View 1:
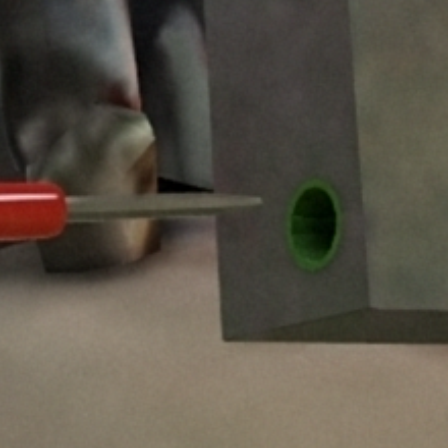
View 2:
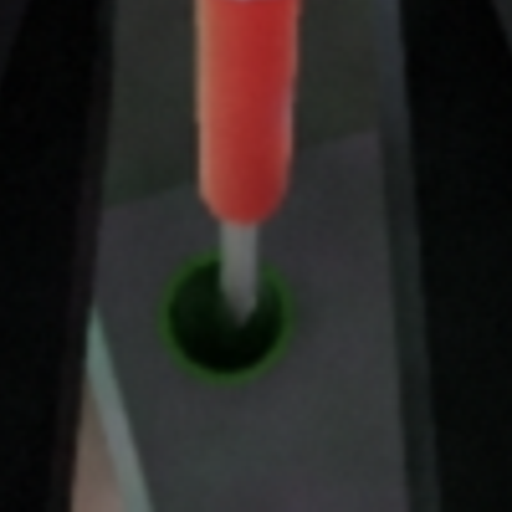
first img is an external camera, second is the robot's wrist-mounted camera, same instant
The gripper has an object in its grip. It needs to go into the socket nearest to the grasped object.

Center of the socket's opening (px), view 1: [313, 224]
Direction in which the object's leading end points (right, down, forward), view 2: [-0.05, 0.52, 0.85]
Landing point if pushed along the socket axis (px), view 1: [310, 206]
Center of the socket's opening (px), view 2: [226, 316]
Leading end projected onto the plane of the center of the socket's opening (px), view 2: [237, 342]
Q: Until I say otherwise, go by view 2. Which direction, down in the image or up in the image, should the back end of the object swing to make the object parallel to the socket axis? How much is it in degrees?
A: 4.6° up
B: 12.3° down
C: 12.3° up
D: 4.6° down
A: D
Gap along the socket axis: 6.1 mm
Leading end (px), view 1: [259, 202]
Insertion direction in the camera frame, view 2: [-0.07, 0.45, 0.89]
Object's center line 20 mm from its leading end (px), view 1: [74, 209]
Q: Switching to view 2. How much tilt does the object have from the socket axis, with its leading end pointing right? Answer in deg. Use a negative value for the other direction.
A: 1.1
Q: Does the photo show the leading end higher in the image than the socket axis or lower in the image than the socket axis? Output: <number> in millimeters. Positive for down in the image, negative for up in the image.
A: 1.7
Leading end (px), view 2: [240, 318]
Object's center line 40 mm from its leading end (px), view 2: [246, 52]
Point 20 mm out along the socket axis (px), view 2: [233, 228]
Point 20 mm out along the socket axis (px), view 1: [135, 214]
